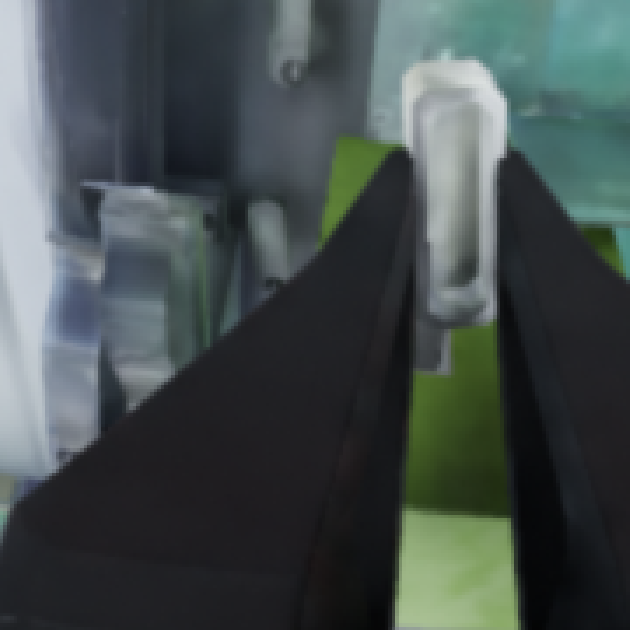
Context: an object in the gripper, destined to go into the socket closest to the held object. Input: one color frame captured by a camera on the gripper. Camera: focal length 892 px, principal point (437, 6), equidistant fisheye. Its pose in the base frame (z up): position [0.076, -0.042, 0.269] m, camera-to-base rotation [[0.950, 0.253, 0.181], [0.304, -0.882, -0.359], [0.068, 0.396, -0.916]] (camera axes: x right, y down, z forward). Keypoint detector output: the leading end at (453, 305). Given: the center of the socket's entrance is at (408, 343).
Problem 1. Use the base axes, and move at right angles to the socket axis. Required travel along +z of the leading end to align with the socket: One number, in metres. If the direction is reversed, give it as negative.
-0.0096

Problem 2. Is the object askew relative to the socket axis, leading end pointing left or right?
right

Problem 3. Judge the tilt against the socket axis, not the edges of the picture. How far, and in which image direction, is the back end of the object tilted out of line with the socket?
8° to the left

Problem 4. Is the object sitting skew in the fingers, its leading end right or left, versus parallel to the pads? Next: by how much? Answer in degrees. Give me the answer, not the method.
0°

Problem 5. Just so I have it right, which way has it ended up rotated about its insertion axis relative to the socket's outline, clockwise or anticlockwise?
Anticlockwise

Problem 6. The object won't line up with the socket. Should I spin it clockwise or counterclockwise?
Spin it 9° clockwise.

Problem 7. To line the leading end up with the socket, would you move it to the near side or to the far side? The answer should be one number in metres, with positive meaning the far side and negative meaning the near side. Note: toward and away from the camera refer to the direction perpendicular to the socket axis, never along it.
0.0087

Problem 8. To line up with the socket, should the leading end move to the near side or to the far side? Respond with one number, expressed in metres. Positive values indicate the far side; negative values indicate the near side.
0.0087

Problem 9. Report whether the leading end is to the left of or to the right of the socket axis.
right

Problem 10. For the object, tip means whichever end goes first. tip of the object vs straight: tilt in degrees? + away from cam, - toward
-4°

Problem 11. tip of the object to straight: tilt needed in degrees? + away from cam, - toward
+4°

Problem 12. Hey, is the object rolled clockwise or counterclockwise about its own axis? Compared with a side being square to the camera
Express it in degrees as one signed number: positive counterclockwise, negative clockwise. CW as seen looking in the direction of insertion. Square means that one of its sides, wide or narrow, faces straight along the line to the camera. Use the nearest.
10

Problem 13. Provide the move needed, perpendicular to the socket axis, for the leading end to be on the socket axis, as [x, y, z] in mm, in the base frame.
[-3.9, -0.7, -9.6]

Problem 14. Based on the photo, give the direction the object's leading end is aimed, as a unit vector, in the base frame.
[0.31, -0.95, 0.09]

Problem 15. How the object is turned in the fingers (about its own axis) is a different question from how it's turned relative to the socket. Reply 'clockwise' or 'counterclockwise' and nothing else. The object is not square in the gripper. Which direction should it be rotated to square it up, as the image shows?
clockwise

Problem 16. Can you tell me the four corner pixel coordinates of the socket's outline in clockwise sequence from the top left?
(372, 314), (447, 322), (447, 372), (367, 364)

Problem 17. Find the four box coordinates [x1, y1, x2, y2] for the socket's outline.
[367, 314, 447, 372]

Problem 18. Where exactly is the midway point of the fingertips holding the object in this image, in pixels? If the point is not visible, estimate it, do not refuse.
(455, 184)

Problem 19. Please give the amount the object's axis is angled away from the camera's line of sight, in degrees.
52°

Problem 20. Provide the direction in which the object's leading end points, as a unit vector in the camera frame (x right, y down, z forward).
[0.01, 0.95, 0.32]

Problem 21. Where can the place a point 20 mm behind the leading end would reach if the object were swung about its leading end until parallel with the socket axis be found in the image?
(475, 191)

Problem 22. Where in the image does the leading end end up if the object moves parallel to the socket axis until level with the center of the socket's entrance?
(437, 387)
